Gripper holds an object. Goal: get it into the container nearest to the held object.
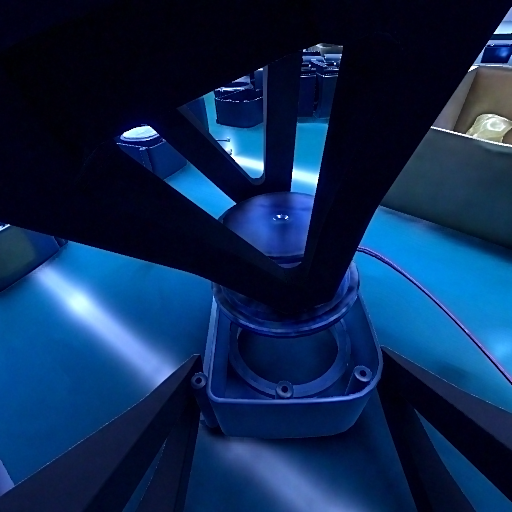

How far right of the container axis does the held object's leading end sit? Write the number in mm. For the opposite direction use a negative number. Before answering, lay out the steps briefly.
Lower end at (283, 278), container at (289, 301)
Gap along the axis ≈ 14.4 mm
Pushed straight in, it lands at (283, 303)
Its miss has a component of 6.6 px left
Scale that way ≈ 2.47 px/mm
Offset = 6.6 / 2.47 = 2.7 mm
So: -2.7
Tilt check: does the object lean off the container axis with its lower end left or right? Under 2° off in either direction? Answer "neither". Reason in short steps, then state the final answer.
Lower end at (283, 278)
20 mm back along its center line: (281, 234)
If it were straight, that would be at (284, 235)
The difference has a component of 2.7 px left
At about 3.07 px/mm, that's 2.7 / 3.07 = 0.9 mm
Its top leans asin(0.9 / 20) = 3° that way, so its lower end points right
So: Right
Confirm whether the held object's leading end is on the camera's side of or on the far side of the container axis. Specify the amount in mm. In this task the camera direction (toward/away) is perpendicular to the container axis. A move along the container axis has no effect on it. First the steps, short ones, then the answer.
Lower end at (283, 278), container at (289, 301)
Gap along the axis ≈ 14.4 mm
Pushed straight in, it lands at (283, 303)
Its miss has a component of 2.4 px towards the camera
Scale that way ≈ 1.91 px/mm
Offset = 2.4 / 1.91 = 1.3 mm
So: Camera's side, 1.3 mm
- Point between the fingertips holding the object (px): (286, 250)
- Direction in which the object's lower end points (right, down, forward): [0.09, 0.77, 0.63]
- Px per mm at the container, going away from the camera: 1.9
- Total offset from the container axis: 3.0 mm
